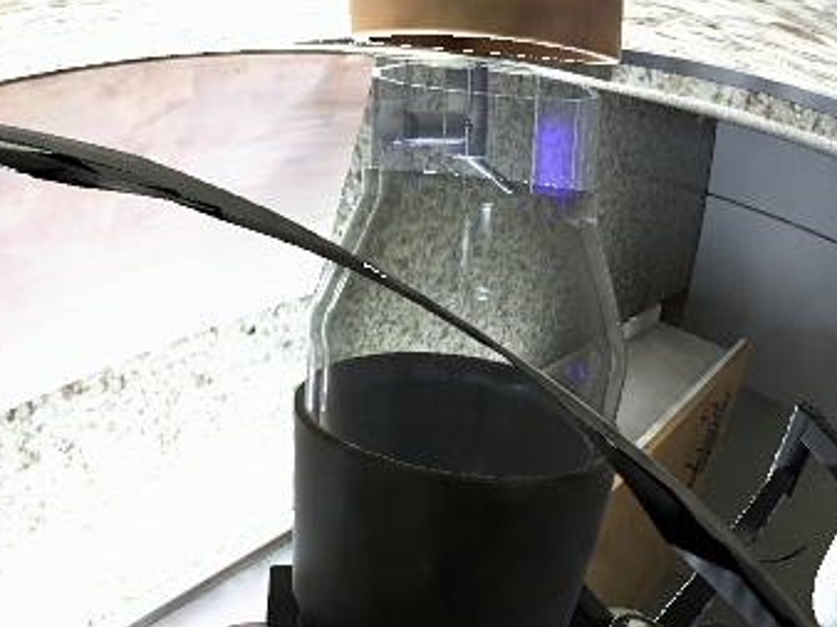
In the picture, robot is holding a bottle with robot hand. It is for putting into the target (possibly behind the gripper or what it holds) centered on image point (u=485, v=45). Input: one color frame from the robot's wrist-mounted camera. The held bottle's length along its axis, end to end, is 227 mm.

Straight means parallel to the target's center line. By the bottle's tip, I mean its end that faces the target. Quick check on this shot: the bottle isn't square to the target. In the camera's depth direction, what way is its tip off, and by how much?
Away from the camera, 7°
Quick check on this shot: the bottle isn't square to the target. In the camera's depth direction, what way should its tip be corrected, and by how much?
Toward the camera, 7°
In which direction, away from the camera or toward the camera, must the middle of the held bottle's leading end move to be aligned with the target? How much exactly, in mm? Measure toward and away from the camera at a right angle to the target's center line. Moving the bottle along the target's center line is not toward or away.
Hard to tell from this view: probably between 25.0 mm toward and 5.0 mm away. A closer look or another angle would help.
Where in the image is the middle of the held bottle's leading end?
[484, 81]
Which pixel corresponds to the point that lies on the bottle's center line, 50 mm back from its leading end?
[467, 340]
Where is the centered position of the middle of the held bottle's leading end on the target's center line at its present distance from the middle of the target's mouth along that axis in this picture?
[485, 81]
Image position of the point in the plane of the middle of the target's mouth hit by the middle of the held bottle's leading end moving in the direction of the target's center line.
[485, 45]
